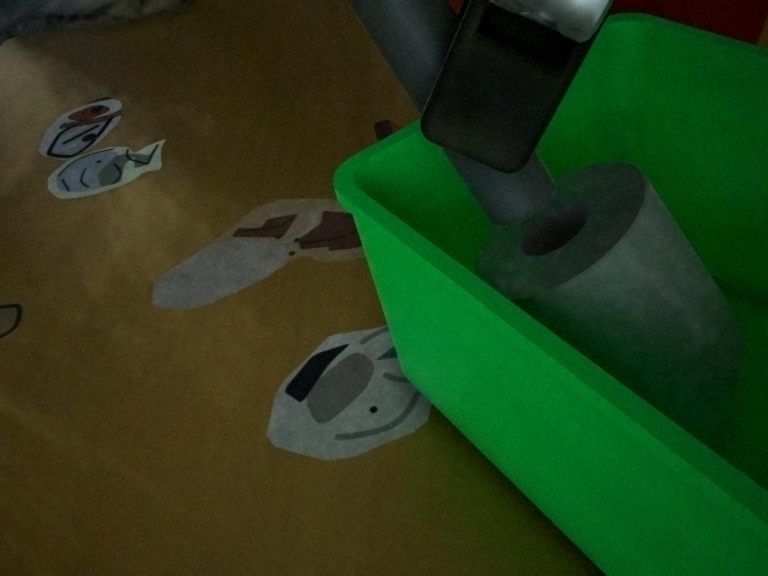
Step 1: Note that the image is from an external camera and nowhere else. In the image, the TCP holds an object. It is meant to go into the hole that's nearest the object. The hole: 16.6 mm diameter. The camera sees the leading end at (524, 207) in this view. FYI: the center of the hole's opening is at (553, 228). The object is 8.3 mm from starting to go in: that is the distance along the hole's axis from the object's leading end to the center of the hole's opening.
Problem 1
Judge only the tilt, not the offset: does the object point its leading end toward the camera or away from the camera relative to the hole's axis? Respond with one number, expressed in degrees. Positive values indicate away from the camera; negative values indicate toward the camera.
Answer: -5
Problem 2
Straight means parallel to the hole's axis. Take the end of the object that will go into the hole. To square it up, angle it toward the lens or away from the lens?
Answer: Away from the lens
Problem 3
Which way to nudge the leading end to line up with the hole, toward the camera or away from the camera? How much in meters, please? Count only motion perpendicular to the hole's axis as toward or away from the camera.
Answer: 0.0000 m
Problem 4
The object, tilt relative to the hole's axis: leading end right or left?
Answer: Left
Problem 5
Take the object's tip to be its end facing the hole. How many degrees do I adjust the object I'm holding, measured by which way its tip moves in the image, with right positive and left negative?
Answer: 5°
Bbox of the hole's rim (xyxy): [520, 201, 588, 256]
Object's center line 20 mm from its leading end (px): (476, 128)
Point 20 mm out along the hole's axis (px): (502, 159)
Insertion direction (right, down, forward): [0.63, 0.67, 0.40]
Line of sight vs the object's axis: 69 degrees
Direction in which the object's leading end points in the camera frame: [0.56, 0.75, 0.34]
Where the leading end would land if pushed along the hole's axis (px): (545, 234)
